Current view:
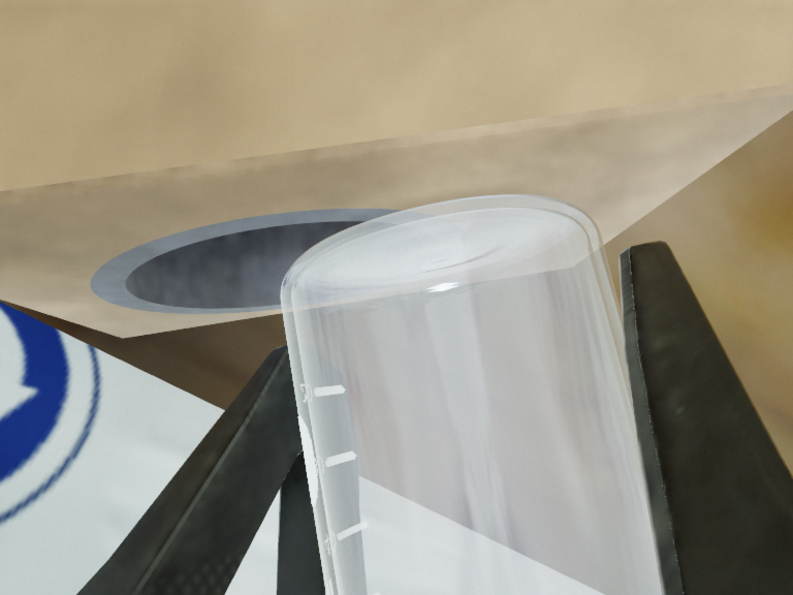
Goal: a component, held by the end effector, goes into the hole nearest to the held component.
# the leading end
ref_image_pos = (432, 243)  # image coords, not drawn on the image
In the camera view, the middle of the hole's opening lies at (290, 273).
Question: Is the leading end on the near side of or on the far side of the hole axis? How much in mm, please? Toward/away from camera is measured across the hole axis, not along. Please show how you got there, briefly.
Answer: Leading end at (432, 243), hole at (290, 273)
Gap along the axis ≈ 0.4 mm
Pushed straight in, it lands at (431, 240)
Its miss has a component of 10.4 px to the near side
Scale that way ≈ 1.87 px/mm
Offset = 10.4 / 1.87 = 5.6 mm
=> 5.6 mm to the near side
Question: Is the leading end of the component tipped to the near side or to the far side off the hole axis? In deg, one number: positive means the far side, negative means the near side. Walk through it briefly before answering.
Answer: Leading end at (432, 243)
30 mm back along its center line: (479, 474)
If it were straight, that would be at (476, 475)
The difference has a component of 0.1 px to the far side
At about 1.48 px/mm, that's 0.1 / 1.48 = 0.1 mm
Its back end leans asin(0.1 / 30) = 0° that way
=> 0
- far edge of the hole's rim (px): (308, 300)
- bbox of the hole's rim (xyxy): [125, 221, 438, 308]
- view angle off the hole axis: 76°
